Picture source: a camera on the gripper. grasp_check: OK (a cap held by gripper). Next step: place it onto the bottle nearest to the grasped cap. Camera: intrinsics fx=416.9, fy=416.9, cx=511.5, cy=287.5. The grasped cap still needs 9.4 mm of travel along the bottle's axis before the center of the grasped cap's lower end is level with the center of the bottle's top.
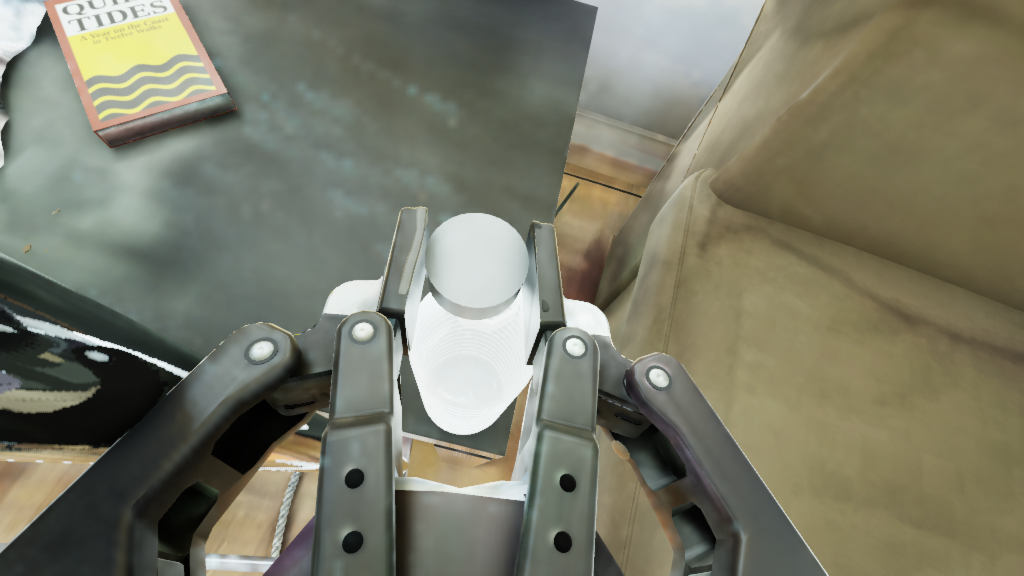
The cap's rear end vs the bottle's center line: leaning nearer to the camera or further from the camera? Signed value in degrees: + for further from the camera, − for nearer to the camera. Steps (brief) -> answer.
If it were straight, the cap would be seen about 26° from end-on
It's seen about 23° from end-on
Its rear end leans 26 - 23 = 3° nearer to the camera, so its lower end points further from the camera
=> -3
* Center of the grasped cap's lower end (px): (475, 274)
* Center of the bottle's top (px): (486, 289)
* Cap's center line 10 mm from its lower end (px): (477, 261)
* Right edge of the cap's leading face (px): (521, 282)
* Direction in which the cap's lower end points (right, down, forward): [-0.14, 0.35, 0.93]
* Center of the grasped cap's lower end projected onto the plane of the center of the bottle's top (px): (473, 286)
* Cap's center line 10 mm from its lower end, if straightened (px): (477, 259)
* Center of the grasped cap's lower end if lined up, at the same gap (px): (489, 277)
